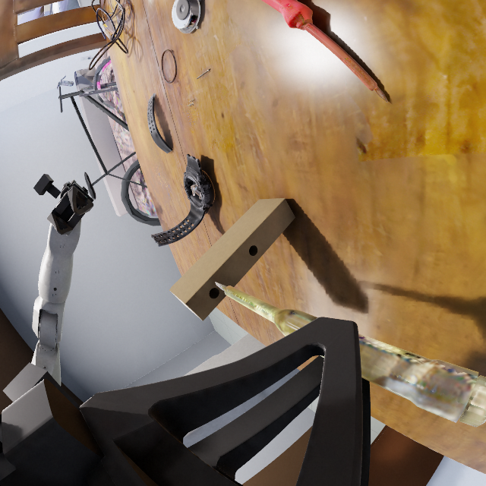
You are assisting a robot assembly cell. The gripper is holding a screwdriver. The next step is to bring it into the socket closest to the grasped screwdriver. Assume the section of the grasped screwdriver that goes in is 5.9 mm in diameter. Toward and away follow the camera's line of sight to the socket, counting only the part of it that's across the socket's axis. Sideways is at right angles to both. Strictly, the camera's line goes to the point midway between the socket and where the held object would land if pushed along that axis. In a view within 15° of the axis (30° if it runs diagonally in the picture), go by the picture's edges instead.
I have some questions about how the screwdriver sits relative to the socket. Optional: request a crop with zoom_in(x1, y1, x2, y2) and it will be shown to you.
zoom_in(180, 240, 280, 340)
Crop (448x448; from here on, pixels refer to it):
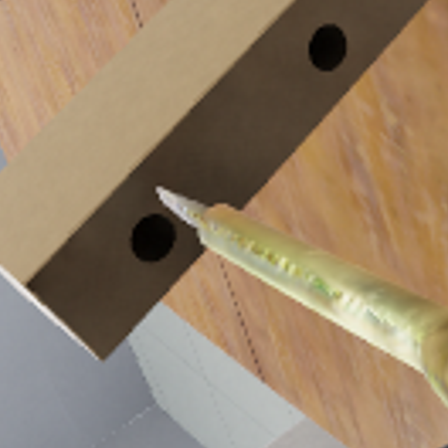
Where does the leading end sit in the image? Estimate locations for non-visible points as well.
[161, 195]
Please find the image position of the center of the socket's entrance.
[153, 238]
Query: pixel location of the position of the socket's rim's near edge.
[134, 228]
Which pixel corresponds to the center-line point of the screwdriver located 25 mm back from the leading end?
[259, 248]
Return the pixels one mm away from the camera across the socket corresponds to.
6.0
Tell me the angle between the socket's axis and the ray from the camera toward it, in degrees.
33 deg
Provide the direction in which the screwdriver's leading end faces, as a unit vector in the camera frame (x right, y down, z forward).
[-0.55, -0.11, 0.83]
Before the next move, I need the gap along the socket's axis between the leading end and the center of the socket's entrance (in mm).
3.2 mm
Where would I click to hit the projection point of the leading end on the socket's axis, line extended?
[164, 244]
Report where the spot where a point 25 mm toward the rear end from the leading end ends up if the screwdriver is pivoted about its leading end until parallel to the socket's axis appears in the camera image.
[261, 246]
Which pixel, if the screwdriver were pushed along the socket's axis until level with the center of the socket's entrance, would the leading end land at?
[150, 190]
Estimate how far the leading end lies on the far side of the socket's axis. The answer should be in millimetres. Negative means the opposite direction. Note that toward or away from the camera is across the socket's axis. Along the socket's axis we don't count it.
-4.2
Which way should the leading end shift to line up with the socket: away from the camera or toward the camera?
away
